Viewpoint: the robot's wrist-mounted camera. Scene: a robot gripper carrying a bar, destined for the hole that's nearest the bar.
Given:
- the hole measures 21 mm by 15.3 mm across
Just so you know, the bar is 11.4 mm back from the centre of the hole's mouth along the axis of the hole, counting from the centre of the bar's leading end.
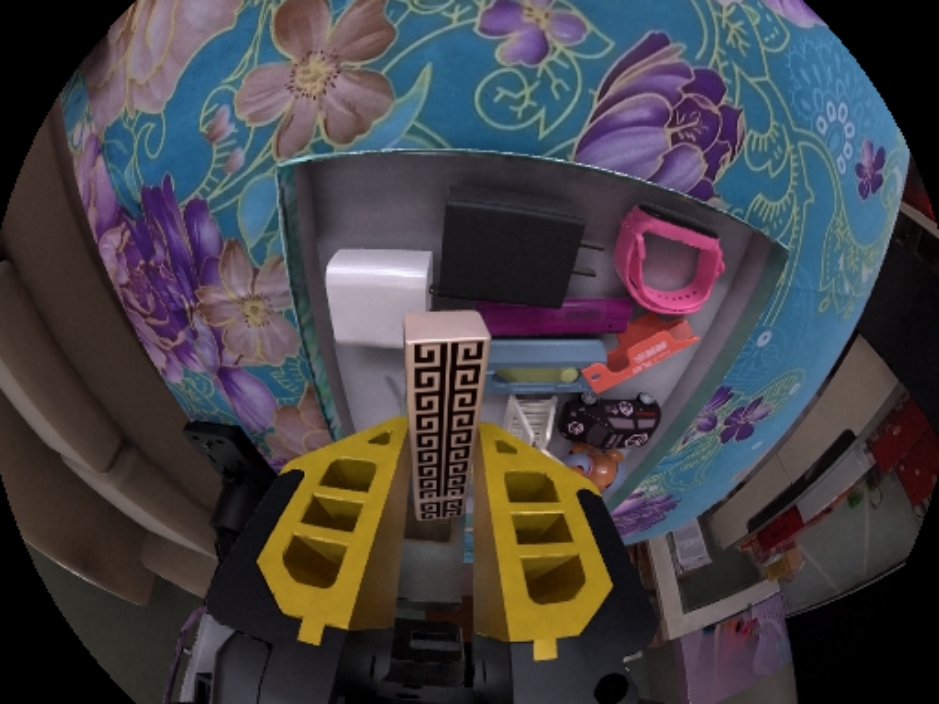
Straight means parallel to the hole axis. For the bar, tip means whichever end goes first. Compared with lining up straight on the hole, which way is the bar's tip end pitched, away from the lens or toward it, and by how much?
Toward the lens, 5.1°
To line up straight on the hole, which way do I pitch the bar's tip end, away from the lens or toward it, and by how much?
Away from the lens, 5.1°
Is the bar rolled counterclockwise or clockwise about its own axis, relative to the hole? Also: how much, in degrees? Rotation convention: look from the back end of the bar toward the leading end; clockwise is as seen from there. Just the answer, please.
Counterclockwise, 13.1°
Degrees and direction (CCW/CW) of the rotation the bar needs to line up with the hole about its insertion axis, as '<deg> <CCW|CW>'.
13.1 CW
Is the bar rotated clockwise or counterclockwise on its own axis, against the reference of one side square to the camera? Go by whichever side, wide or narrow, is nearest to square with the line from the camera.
Counterclockwise
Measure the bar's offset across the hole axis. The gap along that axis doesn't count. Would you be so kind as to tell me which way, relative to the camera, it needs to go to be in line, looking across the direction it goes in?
Toward the camera
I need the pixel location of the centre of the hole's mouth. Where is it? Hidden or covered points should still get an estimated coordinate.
[426, 523]
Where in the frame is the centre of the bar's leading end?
[437, 506]
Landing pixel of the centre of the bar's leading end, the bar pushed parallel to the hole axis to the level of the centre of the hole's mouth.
[437, 516]
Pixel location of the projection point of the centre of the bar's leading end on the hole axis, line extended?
[425, 513]
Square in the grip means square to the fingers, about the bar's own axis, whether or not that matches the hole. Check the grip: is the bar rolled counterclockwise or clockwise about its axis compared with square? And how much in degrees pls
Counterclockwise, 12.2°
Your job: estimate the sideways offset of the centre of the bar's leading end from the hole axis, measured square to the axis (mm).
5.8 mm
